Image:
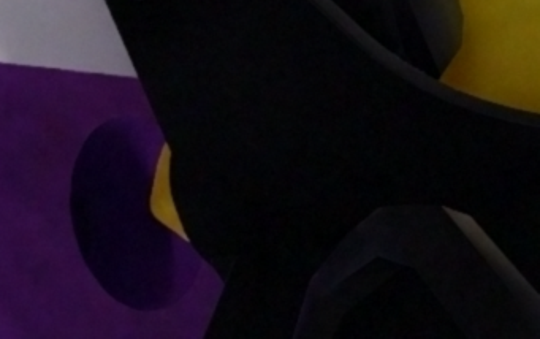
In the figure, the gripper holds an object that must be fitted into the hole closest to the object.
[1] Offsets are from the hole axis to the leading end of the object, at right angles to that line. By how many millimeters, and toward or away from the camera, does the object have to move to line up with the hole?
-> 4 mm away from the camera.
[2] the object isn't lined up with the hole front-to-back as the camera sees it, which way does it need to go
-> back, away from the camera
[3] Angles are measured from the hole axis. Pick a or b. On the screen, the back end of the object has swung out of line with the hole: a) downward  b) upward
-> b
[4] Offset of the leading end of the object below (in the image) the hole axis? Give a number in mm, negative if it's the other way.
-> 0
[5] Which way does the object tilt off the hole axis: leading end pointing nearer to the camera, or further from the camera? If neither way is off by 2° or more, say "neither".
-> Nearer
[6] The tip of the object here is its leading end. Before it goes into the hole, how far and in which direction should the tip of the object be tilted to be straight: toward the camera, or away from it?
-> 20.7° away from the camera
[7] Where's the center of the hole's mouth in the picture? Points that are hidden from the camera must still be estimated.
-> (143, 210)
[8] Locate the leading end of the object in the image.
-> (152, 210)
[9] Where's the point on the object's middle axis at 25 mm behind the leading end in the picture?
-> (288, 156)
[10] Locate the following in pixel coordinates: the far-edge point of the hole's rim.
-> (203, 197)
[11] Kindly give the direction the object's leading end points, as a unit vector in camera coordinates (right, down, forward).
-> [-0.86, 0.40, 0.32]
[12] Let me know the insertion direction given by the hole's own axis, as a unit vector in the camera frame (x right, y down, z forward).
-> [-0.71, 0.26, 0.66]
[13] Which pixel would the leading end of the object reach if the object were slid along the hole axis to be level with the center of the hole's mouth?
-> (130, 214)
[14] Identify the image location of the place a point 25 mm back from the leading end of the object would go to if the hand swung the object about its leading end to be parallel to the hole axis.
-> (274, 184)
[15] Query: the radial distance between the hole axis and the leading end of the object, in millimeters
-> 4 mm
